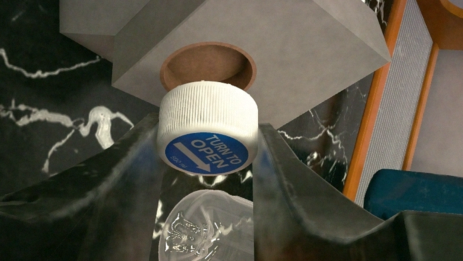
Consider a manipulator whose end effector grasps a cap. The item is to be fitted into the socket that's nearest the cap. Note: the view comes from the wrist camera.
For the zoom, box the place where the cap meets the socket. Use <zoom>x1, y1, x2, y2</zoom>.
<zoom>50, 0, 300, 250</zoom>
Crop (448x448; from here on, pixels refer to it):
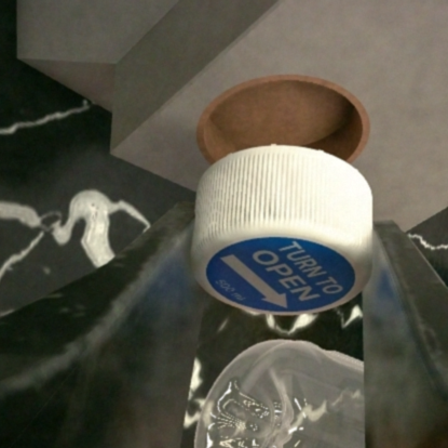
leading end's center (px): (284, 198)
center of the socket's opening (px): (283, 135)
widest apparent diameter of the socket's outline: 159 px
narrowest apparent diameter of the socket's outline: 103 px
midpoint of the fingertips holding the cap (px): (283, 198)
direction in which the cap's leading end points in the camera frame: [0.02, -0.84, 0.54]
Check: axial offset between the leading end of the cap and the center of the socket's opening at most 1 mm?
no
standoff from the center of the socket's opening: 21.9 mm
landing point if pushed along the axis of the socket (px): (278, 103)
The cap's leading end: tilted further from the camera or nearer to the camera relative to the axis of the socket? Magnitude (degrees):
nearer, 0.2°
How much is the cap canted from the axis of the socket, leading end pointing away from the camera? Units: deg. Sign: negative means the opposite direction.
-0.2
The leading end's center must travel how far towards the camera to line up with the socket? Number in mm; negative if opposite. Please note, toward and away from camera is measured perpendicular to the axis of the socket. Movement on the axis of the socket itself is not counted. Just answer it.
-9.4
